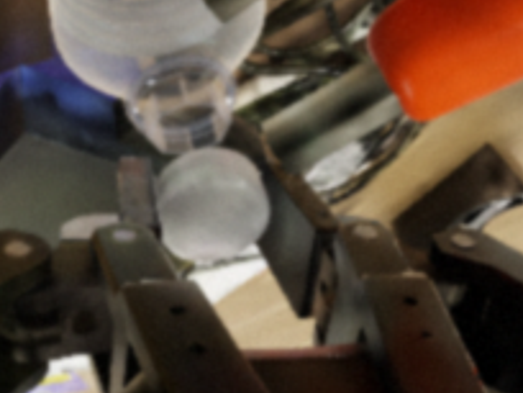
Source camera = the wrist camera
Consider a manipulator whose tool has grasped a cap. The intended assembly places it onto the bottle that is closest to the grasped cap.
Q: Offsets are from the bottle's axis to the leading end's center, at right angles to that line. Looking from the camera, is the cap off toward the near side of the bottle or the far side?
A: Far side
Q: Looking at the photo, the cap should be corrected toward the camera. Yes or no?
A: Yes
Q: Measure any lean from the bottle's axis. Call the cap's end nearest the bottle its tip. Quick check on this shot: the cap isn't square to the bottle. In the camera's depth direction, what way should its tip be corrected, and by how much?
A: Toward the camera, 16°
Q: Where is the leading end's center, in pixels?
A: x=206, y=193
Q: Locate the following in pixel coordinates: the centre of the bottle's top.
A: x=189, y=129
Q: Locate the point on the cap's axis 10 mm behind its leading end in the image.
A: x=212, y=221
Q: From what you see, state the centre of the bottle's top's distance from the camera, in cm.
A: 17.5 cm
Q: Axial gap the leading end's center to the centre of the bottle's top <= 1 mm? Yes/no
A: No
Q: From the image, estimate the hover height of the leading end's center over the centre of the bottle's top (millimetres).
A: 17.7
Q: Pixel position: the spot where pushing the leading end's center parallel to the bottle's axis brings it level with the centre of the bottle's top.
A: x=193, y=135
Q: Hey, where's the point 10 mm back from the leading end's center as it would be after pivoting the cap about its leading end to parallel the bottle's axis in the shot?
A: x=214, y=228
